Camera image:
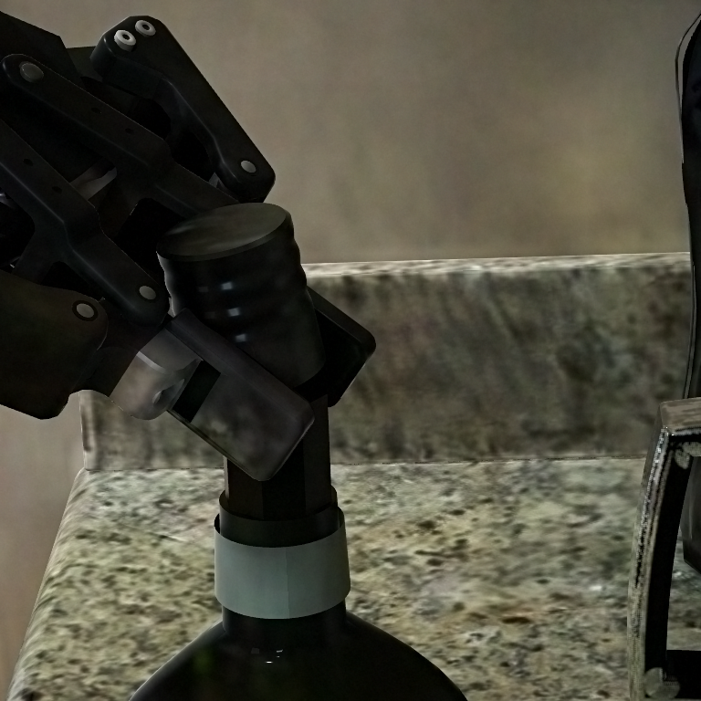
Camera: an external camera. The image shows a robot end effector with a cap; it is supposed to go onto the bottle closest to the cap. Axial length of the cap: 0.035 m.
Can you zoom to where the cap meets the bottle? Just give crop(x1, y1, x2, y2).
crop(110, 160, 440, 490)
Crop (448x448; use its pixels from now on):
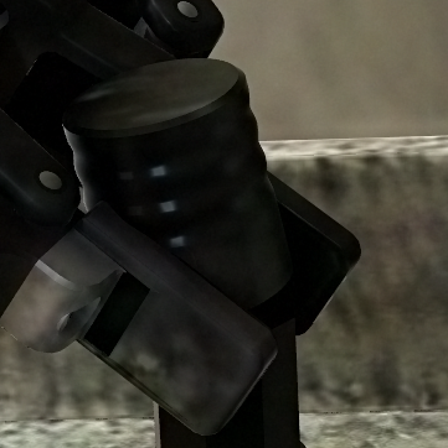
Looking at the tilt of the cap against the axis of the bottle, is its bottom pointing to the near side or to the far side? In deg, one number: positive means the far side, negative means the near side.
+3
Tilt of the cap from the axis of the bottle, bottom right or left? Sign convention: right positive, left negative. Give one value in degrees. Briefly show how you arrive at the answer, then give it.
Bottom at [203, 287]
30 mm back along its center line: [160, 123]
If it were straight, that would be at [194, 115]
The difference has a component of 34.1 px left
At about 6.13 px/mm, that's 34.1 / 6.13 = 5.6 mm
Its top leans asin(5.6 / 30) = 11° that way, so its bottom points right
So: +11
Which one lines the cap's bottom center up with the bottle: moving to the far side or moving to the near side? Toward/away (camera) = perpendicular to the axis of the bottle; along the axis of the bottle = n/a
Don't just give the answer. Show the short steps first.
Bottom at [203, 287], bottle at [220, 313]
Gap along the axis ≈ 5.7 mm
Pushed straight on, it lands at [204, 318]
Its miss has a component of 4.2 px to the near side
Scale that way ≈ 2.14 px/mm
Offset = 4.2 / 2.14 = 2.0 mm
So: Far side
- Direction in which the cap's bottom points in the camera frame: [0.22, 0.90, 0.39]
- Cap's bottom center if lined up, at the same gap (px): [219, 282]
